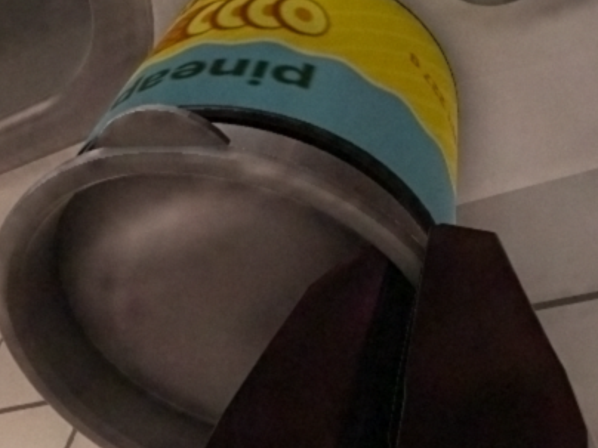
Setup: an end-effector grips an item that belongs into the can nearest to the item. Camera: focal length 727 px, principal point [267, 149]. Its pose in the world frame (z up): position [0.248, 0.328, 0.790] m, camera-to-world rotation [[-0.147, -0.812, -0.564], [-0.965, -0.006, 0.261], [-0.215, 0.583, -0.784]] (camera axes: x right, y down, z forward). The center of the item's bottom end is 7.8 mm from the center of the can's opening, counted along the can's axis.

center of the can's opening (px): [244, 277]
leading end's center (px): [239, 296]
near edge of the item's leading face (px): [293, 135]
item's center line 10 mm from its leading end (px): [220, 349]
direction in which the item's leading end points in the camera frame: [0.22, -0.54, 0.81]
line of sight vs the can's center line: 48.4 deg
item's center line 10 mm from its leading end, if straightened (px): [221, 352]
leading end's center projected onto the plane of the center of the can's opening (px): [252, 258]

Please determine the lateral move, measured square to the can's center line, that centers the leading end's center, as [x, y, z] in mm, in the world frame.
[-4.1, 2.0, 0.0]

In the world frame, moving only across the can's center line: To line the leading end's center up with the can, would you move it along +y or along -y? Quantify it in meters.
+y, 0.0020 m

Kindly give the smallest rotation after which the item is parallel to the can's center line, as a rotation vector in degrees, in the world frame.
[0, -3, 0]

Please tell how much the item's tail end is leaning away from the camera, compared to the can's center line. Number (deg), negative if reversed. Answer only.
-3.0

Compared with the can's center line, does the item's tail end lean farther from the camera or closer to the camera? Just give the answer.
closer

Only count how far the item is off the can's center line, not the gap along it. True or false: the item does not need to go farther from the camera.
False

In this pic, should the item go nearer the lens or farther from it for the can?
Farther

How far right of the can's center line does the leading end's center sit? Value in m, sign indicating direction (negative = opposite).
0.0003
